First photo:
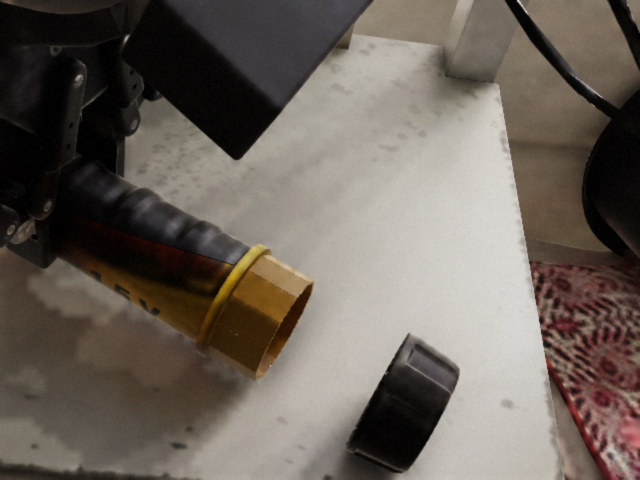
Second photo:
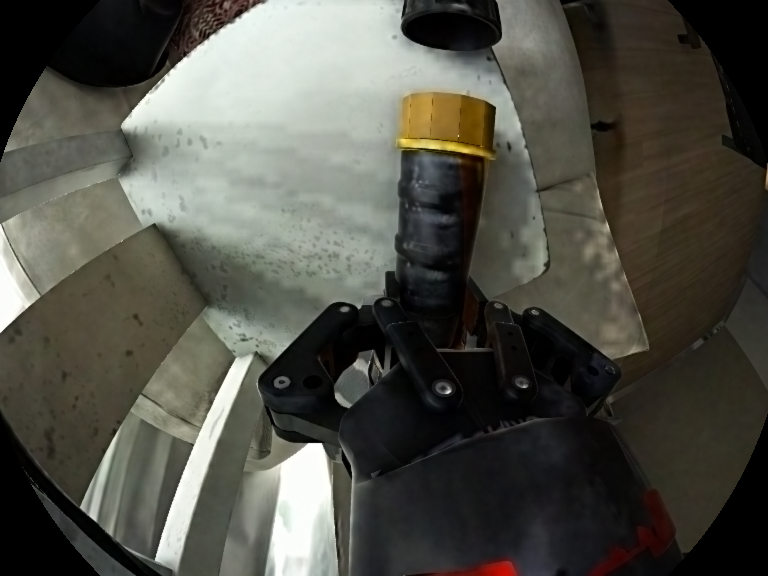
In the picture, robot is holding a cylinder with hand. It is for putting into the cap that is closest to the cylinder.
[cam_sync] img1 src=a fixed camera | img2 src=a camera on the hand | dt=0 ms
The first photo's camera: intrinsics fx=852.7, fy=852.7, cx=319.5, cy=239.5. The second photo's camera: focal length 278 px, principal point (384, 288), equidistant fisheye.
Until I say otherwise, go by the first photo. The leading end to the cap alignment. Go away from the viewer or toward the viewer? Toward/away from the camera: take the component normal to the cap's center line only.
away
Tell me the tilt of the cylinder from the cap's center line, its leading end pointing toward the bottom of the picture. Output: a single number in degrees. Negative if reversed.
0.0
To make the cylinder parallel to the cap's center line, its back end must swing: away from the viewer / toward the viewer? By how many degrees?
1.1° toward
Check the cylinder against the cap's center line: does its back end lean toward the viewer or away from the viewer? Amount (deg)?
1.1° away
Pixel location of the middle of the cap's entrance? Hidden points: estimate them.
(376, 389)
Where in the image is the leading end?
(285, 330)
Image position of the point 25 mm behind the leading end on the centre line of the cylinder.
(232, 299)
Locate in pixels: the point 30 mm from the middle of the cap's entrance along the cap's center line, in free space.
(310, 351)
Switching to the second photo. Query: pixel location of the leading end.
(449, 103)
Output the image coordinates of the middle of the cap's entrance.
(451, 33)
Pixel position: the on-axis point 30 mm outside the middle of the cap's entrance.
(449, 82)
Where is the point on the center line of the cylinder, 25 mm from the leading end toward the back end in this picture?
(446, 150)
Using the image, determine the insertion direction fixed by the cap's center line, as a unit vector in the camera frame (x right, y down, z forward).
[0.04, -0.90, -0.44]
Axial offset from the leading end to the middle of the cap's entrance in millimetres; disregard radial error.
43 mm
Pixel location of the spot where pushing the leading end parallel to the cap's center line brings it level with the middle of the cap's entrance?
(451, 30)
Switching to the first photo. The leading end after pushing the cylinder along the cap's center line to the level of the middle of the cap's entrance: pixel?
(379, 384)
